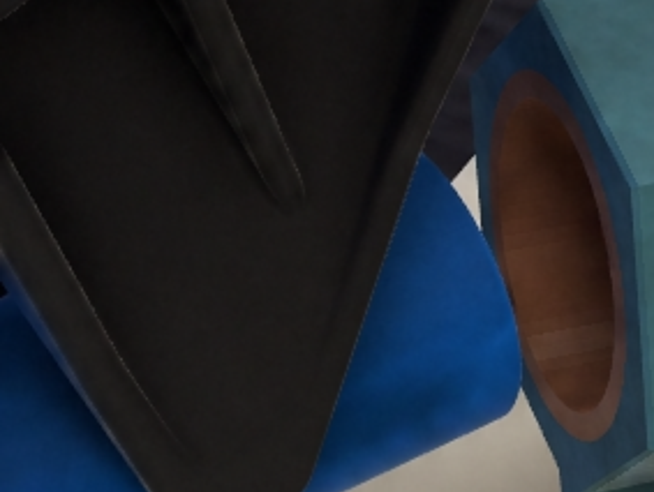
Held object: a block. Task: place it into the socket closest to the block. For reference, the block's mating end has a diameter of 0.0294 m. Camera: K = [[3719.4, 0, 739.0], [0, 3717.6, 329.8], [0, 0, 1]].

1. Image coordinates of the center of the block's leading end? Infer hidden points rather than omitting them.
x=442, y=276
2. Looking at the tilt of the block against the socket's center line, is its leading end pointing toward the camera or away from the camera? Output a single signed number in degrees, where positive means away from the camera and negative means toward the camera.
4.9
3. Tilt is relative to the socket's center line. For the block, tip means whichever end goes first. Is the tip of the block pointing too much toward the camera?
No
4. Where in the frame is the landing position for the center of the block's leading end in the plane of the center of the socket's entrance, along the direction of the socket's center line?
x=554, y=255
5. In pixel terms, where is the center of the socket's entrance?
x=554, y=256
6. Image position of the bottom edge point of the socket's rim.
x=583, y=413
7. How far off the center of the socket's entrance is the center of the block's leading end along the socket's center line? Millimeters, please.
11.6 mm
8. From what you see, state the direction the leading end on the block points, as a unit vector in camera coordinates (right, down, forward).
[0.82, -0.39, 0.42]
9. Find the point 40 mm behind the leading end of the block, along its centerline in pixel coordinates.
x=69, y=443
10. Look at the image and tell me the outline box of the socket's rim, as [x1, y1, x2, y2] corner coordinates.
[499, 98, 614, 412]
